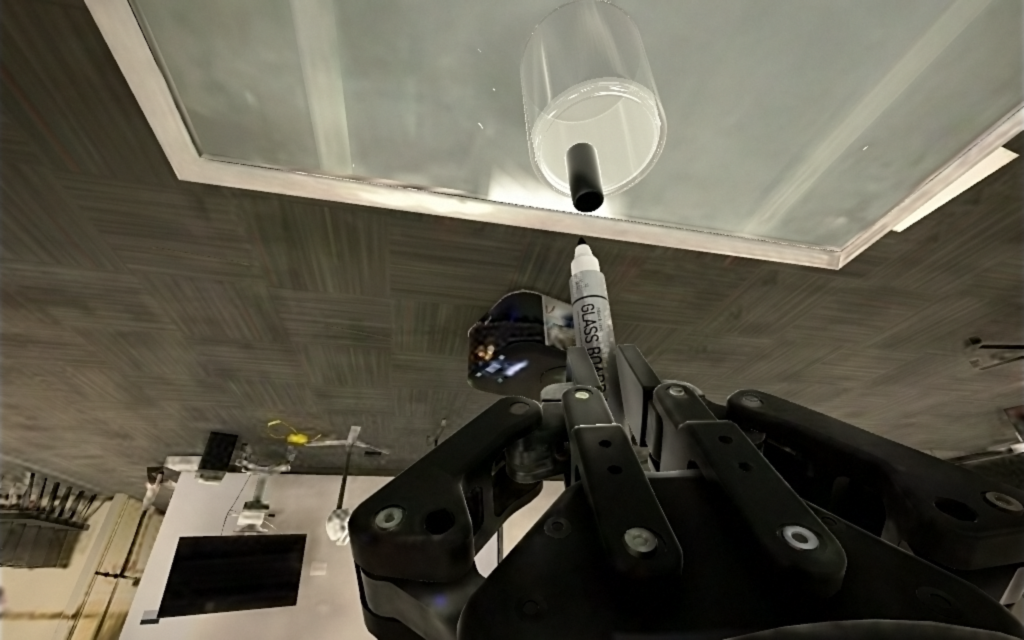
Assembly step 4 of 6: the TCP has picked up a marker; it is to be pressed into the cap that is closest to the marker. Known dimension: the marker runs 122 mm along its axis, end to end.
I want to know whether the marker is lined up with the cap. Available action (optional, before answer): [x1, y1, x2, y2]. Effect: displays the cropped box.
[480, 150, 630, 300]
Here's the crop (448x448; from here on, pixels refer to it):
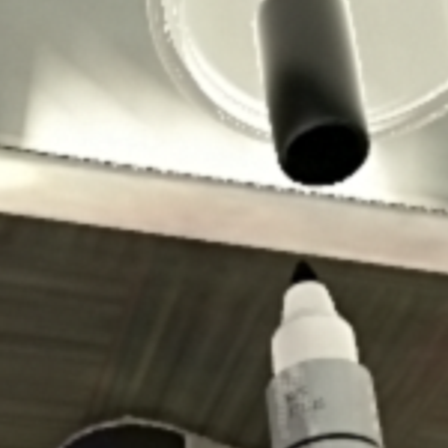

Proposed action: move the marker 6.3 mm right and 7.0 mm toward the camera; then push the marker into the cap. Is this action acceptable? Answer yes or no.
No. That move goes the wrong way. Swing the marker's tail end 3° toward the camera, pivoting on its leading end. Move the marker 6.3 mm right and 7.0 mm away from the camera. Then push it straight in.
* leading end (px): [301, 262]
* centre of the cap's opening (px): [323, 154]
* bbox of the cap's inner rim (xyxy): [285, 124, 362, 183]
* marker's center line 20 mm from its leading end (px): [315, 365]
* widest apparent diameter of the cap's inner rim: 79 px
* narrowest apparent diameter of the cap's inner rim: 57 px
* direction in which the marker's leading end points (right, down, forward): [-0.03, -0.87, 0.49]
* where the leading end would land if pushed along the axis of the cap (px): [282, 132]
